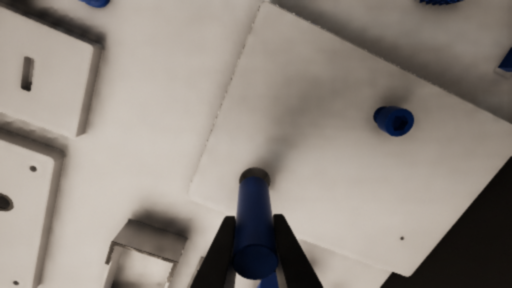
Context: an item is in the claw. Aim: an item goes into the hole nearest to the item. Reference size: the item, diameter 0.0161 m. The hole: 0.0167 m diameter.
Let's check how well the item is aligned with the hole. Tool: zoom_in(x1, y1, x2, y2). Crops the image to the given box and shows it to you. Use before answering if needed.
zoom_in(150, 118, 320, 288)
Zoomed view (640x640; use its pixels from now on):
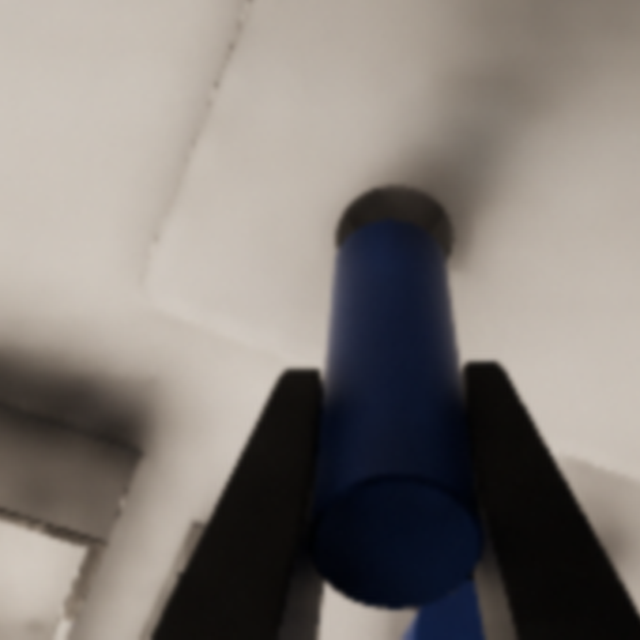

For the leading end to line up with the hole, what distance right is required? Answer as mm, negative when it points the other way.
0.7

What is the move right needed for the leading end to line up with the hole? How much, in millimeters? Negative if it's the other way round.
0.7

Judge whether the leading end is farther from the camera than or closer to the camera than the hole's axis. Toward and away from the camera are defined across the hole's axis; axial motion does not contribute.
farther

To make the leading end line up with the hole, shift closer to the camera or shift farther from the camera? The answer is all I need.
closer
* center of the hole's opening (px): (395, 239)
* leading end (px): (390, 268)
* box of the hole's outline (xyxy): [336, 186, 453, 290]
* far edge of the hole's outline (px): (395, 291)
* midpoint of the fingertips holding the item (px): (378, 390)
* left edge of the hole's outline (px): (336, 240)
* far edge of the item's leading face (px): (390, 317)
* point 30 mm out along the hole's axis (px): (396, 366)
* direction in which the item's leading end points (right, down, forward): [-0.02, -0.34, 0.94]
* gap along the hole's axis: 2.7 mm
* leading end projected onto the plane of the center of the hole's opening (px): (390, 259)
